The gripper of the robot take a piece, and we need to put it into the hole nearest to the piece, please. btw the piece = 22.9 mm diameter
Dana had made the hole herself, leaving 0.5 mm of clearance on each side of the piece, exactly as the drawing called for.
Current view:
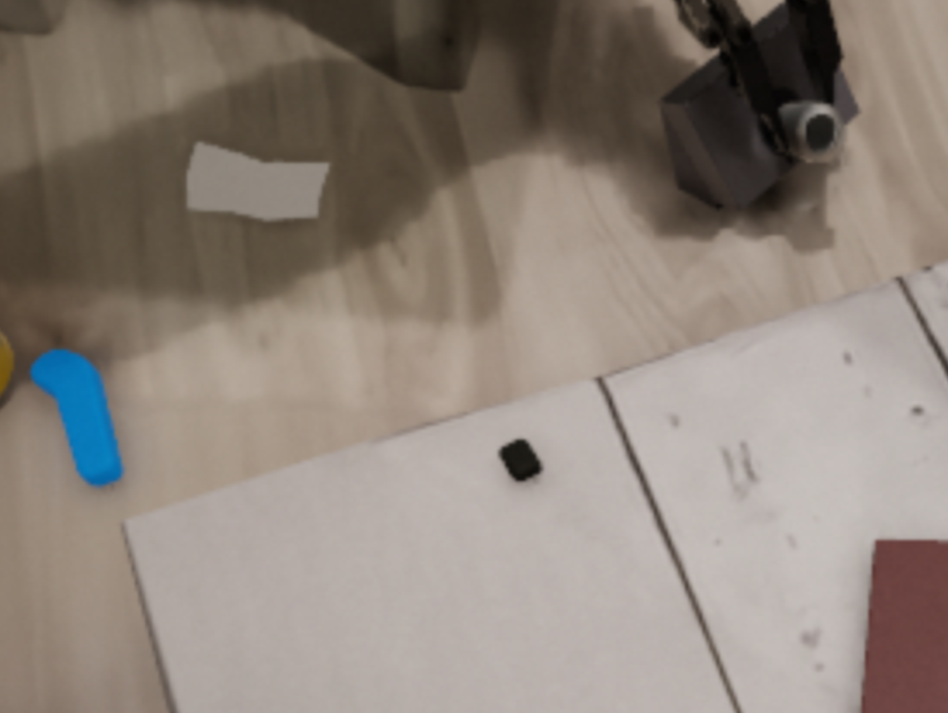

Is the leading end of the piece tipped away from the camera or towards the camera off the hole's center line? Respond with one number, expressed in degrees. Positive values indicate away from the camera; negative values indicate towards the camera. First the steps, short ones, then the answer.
If it were straight, the piece would be seen about 27° from end-on
It's seen about 18° from end-on
Its rear end leans 27 - 18 = 9° towards the camera, so its leading end points away from the camera
Answer: 9
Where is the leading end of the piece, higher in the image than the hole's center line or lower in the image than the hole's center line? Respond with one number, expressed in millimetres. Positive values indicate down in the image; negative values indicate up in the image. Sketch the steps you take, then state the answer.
Leading end at (793, 128), hole at (783, 122)
Gap along the axis ≈ 15.4 mm
Pushed straight in, it lands at (778, 125)
Its miss has a component of 4.3 px down in the image
Scale that way ≈ 2.43 px/mm
Offset = 4.3 / 2.43 = 1.8 mm
Answer: 1.8
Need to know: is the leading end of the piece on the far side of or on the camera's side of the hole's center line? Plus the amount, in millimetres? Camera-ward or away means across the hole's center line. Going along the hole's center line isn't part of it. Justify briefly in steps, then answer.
Leading end at (793, 128), hole at (783, 122)
Gap along the axis ≈ 15.4 mm
Pushed straight in, it lands at (778, 125)
Its miss has a component of 4.3 px towards the camera
Scale that way ≈ 1.91 px/mm
Offset = 4.3 / 1.91 = 2.3 mm
Answer: 2.3 mm to the camera's side
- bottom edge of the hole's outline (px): (780, 150)
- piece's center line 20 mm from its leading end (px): (806, 131)
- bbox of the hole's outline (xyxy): [760, 92, 805, 150]
